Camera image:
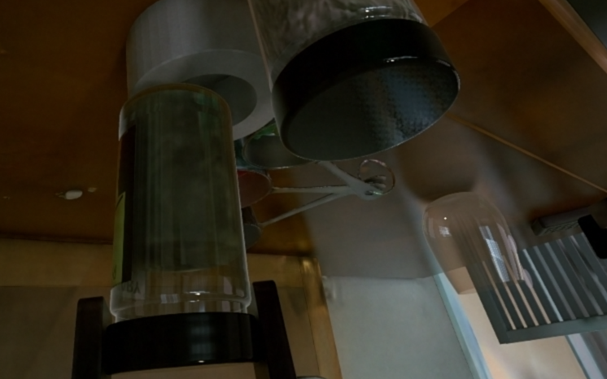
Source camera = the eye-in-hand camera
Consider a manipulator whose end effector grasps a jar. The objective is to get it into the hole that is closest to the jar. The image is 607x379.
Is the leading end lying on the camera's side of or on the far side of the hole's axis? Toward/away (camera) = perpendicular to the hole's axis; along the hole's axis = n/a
Camera's side
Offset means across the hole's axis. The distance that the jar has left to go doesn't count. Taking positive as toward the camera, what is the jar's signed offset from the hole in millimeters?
+16.2 mm
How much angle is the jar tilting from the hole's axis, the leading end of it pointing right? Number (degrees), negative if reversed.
4
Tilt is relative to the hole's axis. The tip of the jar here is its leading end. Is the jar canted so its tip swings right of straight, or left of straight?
Right
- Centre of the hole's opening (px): [209, 106]
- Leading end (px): [176, 114]
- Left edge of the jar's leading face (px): [122, 118]
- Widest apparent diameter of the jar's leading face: 109 px
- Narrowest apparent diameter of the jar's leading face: 61 px
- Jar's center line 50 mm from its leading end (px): [179, 236]
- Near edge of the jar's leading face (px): [169, 80]
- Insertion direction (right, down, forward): [-0.14, -0.86, 0.49]
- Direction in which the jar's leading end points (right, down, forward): [-0.07, -0.87, 0.49]
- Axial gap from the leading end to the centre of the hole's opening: 13.5 mm
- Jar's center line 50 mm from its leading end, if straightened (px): [189, 235]
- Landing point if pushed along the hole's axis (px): [173, 88]
